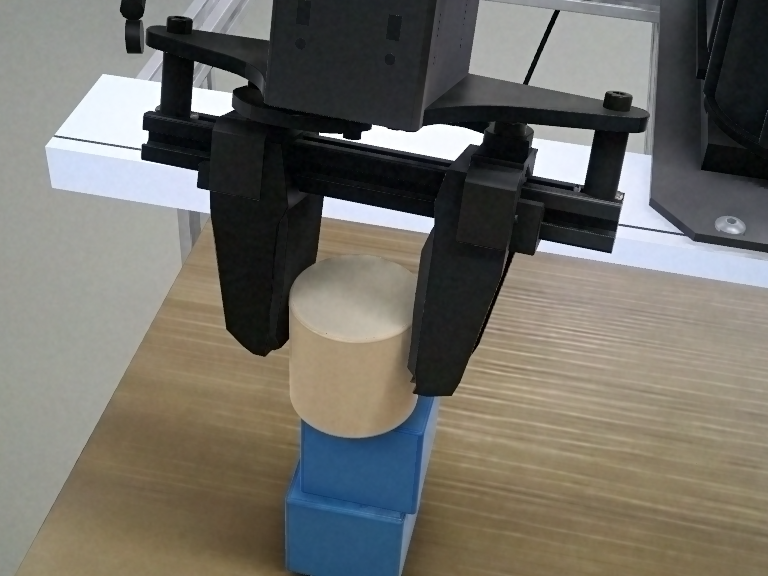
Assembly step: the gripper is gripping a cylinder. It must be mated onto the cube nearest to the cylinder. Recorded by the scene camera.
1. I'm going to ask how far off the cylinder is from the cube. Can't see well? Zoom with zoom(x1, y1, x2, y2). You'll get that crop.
zoom(190, 260, 500, 570)
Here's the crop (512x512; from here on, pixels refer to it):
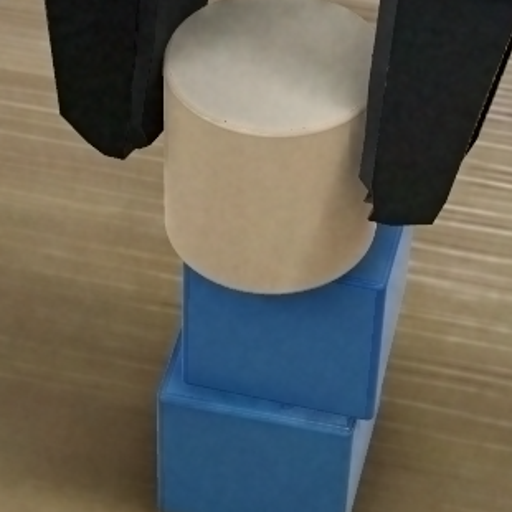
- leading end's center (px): (271, 218)
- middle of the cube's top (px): (306, 198)
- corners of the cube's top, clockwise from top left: (232, 115), (425, 151), (387, 289), (179, 249)
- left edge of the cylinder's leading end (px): (165, 214)
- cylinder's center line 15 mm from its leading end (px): (273, 138)
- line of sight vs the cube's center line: 45.6°
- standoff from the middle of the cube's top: 1 mm
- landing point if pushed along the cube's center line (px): (270, 224)
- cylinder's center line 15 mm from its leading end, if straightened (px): (274, 138)
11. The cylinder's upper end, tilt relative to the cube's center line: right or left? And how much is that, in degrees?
0.6° left
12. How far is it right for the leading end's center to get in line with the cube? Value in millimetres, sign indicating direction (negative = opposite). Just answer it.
5
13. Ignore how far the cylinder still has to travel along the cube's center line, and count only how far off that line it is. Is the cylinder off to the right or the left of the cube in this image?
The left
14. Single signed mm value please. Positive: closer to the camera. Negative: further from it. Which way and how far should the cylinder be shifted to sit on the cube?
-5
